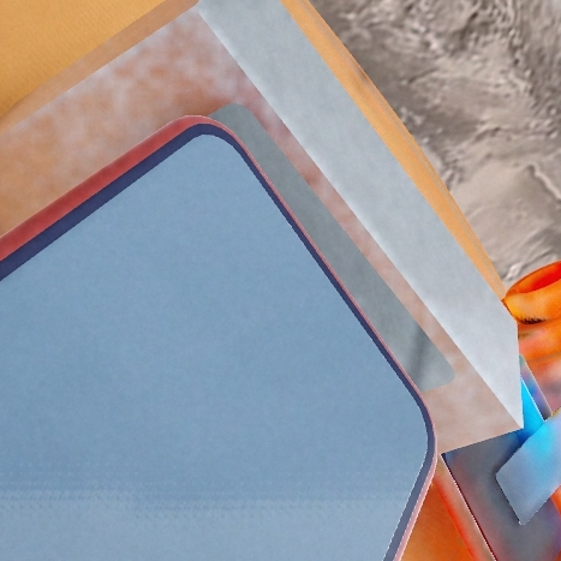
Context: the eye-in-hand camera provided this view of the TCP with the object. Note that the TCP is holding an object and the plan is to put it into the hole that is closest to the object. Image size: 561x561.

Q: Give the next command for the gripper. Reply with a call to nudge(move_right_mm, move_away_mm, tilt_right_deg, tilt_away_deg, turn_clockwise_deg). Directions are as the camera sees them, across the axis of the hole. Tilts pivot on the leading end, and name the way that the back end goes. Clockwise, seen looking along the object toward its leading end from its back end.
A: nudge(2.6, 4.6, 15, 2, 5)
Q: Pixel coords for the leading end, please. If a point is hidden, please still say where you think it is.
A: (316,275)
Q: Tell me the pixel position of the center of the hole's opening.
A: (334,259)
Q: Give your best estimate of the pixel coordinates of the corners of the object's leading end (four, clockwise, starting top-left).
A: (195,142), (231,118), (437,409), (396,421)
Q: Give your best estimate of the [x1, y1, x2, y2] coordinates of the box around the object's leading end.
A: [195, 118, 437, 421]
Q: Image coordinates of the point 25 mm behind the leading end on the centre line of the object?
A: (252,358)
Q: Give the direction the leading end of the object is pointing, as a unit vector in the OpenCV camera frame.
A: [0.42, -0.36, 0.83]
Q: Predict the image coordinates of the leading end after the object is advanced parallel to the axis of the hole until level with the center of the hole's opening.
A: (325,238)
